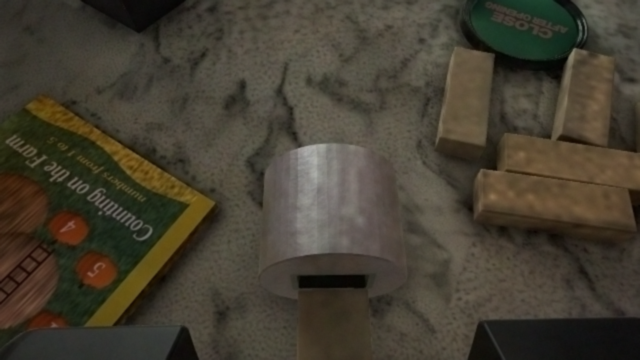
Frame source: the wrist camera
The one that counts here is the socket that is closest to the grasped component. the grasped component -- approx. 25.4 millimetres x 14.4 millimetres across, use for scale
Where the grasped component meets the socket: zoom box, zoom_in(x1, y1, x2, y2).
zoom_in(280, 230, 410, 360)
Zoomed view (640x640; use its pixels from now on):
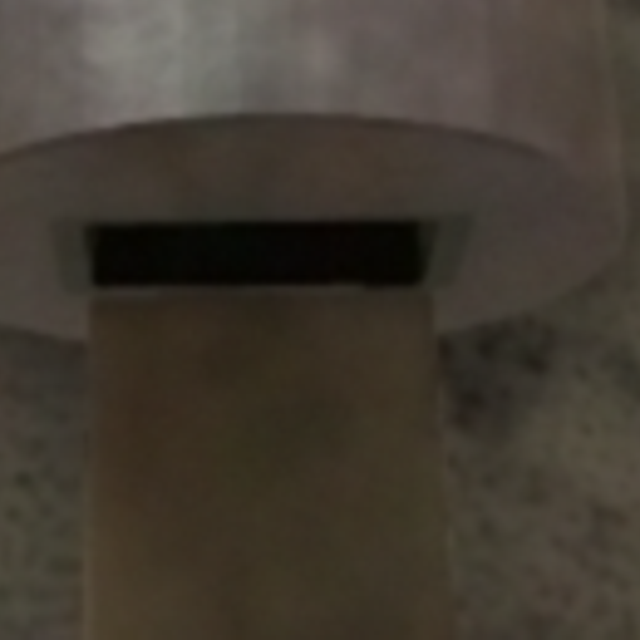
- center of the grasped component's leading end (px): [261, 316]
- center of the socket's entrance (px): [259, 255]
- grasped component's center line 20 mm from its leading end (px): [269, 595]
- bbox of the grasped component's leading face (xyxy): [87, 282, 434, 347]
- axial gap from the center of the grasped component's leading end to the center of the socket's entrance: 5.7 mm
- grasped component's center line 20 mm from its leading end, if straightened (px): [269, 595]
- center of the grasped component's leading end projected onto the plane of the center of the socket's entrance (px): [259, 244]
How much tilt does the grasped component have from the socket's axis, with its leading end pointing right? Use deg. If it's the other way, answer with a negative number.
0
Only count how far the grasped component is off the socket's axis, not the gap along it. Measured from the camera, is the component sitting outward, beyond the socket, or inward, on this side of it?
Inward
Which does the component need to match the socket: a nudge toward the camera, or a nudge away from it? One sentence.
It needs a nudge away from the camera.
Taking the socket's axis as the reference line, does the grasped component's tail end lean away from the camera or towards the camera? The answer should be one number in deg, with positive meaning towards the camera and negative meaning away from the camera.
1
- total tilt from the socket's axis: 1 degree
